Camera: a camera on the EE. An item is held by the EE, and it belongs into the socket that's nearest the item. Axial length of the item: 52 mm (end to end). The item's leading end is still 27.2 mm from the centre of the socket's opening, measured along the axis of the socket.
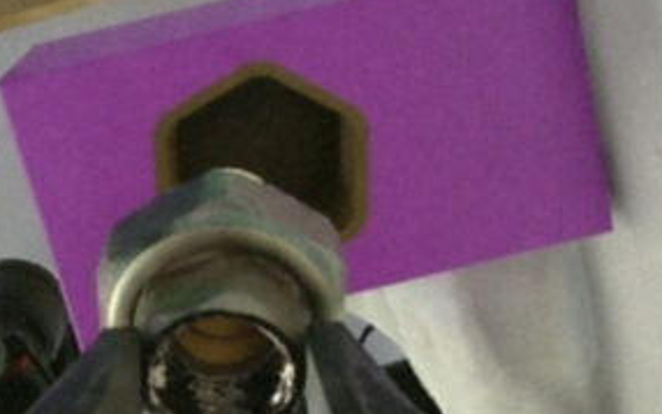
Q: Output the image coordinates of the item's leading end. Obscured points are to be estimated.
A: [227, 210]
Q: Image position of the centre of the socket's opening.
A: [262, 176]
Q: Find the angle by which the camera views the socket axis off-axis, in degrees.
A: 19 degrees
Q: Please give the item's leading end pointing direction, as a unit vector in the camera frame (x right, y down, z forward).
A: [-0.04, -0.36, 0.93]
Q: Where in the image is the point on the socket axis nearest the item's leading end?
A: [267, 220]
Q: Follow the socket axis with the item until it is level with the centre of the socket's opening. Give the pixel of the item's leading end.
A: [227, 166]
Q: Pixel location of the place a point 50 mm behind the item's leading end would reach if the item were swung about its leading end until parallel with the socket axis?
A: [226, 332]
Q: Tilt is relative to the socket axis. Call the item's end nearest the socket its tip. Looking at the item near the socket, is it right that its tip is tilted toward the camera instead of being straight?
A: Yes
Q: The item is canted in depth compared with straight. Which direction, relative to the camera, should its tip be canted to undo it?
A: Away from the camera
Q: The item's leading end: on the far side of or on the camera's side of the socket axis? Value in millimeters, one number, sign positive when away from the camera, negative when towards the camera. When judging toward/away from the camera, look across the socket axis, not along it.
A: -2.7
